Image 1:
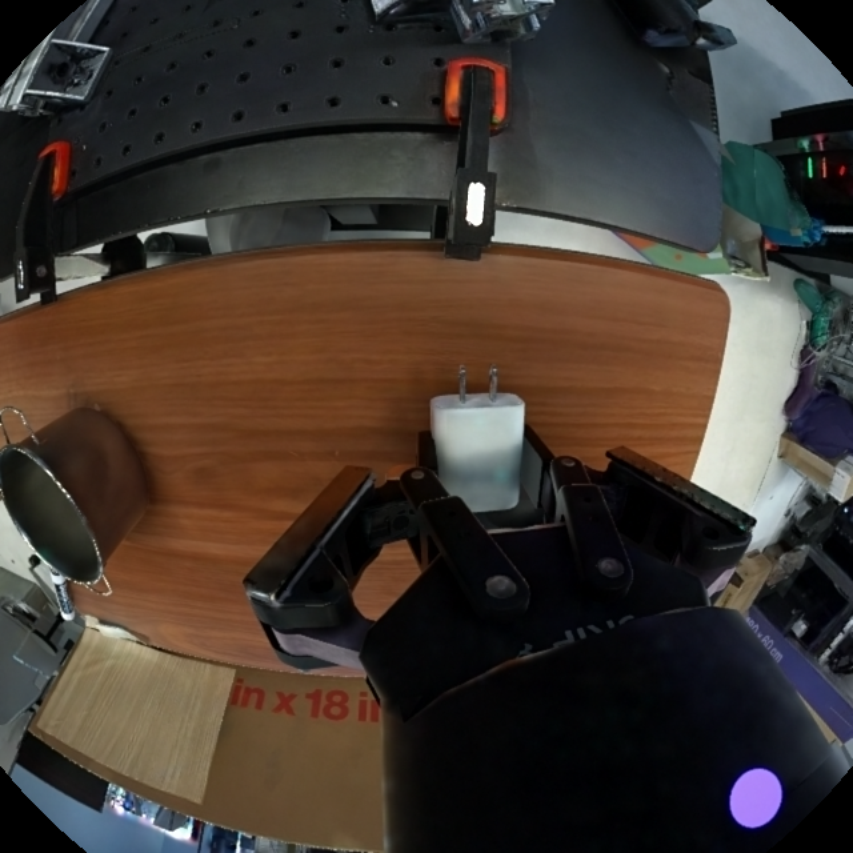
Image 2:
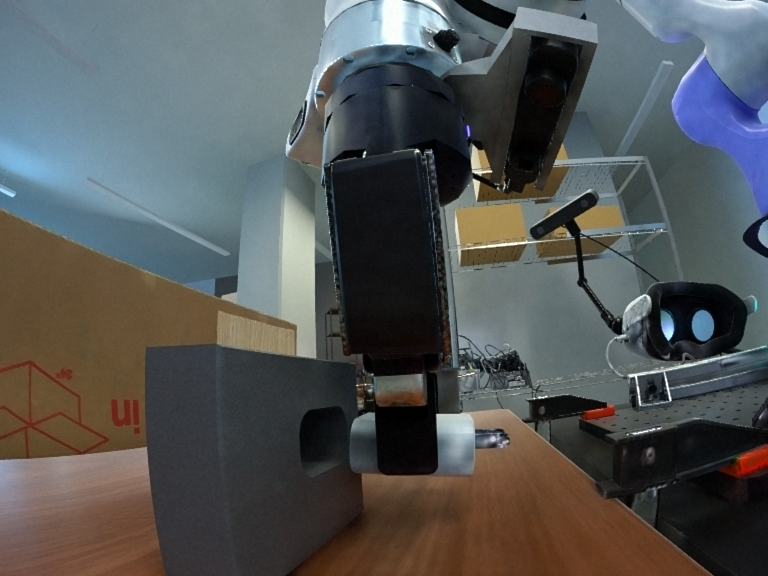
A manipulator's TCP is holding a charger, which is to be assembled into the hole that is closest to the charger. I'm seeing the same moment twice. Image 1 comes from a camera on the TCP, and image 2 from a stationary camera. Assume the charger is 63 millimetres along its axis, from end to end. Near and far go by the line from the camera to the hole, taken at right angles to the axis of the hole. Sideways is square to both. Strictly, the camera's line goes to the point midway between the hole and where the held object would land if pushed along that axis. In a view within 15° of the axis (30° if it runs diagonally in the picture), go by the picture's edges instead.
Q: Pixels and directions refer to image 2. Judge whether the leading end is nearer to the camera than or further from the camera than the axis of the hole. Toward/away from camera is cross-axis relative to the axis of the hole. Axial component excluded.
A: further
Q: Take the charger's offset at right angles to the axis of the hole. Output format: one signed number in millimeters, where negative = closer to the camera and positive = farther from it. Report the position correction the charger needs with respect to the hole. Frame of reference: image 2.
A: -24.7
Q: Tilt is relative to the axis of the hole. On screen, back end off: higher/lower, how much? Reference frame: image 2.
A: Lower, 3°
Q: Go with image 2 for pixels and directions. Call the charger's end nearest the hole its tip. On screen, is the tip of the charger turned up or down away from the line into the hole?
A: up
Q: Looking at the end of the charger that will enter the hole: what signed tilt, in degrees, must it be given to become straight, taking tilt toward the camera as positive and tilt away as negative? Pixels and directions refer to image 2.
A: -8°
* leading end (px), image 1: (476, 499)
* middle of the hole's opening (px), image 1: (525, 513)
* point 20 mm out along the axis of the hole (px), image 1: (535, 477)
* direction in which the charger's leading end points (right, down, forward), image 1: [0.04, 0.94, 0.33]
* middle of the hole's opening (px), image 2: (326, 439)
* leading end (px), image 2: (360, 440)
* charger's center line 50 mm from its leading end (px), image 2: (477, 443)
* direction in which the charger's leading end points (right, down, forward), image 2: [-0.99, 0.02, 0.17]
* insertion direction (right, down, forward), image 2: [-0.95, 0.13, 0.27]
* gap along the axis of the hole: 4.4 mm
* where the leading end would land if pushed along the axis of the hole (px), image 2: (351, 440)
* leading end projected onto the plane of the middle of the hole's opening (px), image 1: (474, 507)
